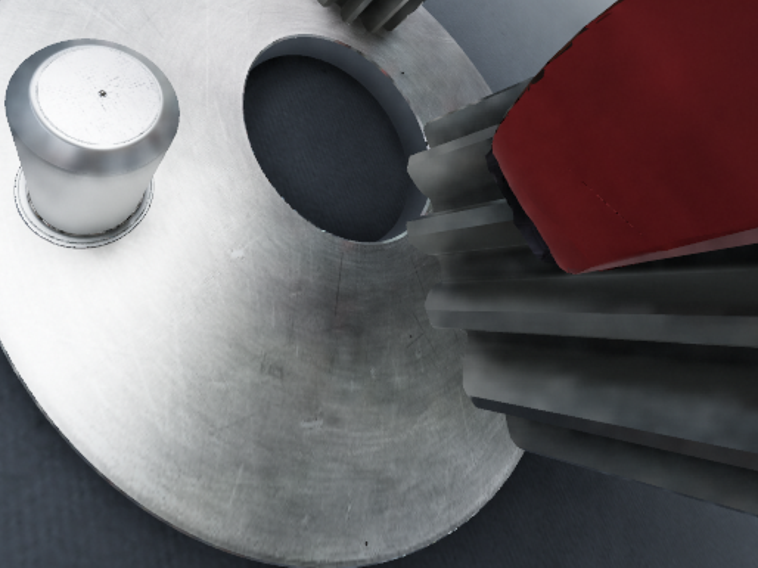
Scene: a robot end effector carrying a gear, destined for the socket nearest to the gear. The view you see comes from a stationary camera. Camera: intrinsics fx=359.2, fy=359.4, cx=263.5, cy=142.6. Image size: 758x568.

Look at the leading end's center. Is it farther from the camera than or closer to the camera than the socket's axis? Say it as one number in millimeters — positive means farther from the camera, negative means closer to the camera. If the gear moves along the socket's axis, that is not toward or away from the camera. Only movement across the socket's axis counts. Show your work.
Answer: Leading end at (503, 256), socket at (347, 127)
Gap along the axis ≈ 23.5 mm
Pushed straight in, it lands at (384, 275)
Its miss has a component of 33.6 px closer to the camera
Scale that way ≈ 3.46 px/mm
Offset = 33.6 / 3.46 = 9.7 mm
Answer: -9.7
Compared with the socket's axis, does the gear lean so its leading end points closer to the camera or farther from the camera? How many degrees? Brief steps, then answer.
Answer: Leading end at (503, 256)
10 mm back along its center line: (594, 247)
If it were straight, that would be at (587, 242)
The difference has a component of 4.2 px farther from the camera
At about 4.15 px/mm, that's 4.2 / 4.15 = 1.0 mm
Its back end leans asin(1.0 / 10) = 6° that way, so its leading end points closer to the camera
Answer: 6° closer
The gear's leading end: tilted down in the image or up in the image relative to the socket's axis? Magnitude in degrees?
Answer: 6° up
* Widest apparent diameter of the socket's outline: 231 px
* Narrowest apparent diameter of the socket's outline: 158 px
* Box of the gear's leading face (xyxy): [403, 116, 584, 450]
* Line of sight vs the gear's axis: 66°
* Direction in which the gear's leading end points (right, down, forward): [-0.55, 0.34, 0.76]
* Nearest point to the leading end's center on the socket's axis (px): (432, 66)
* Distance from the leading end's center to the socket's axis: 31.6 mm
